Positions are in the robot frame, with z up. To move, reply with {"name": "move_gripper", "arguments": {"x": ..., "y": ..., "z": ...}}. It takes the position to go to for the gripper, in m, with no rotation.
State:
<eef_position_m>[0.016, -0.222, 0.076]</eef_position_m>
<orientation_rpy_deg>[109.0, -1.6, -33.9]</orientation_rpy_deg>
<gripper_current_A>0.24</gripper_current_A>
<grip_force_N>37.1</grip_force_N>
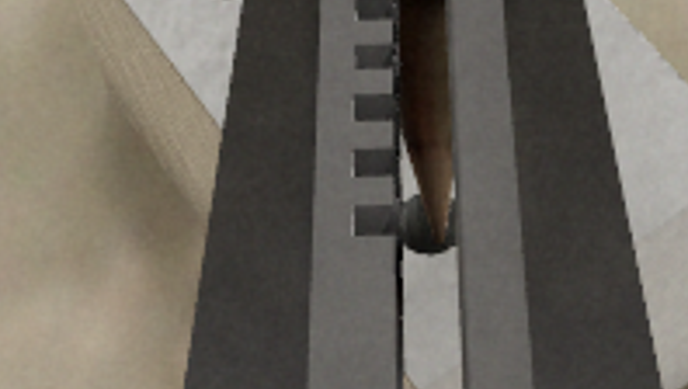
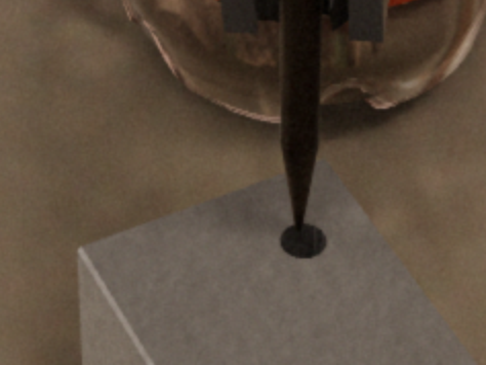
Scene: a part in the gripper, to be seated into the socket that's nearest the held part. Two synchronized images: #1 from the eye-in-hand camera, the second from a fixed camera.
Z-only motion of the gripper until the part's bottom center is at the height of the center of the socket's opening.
{"name": "move_gripper", "arguments": {"x": 0.016, "y": -0.222, "z": 0.076}}
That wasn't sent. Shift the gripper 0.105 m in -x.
{"name": "move_gripper", "arguments": {"x": -0.089, "y": -0.222, "z": 0.076}}
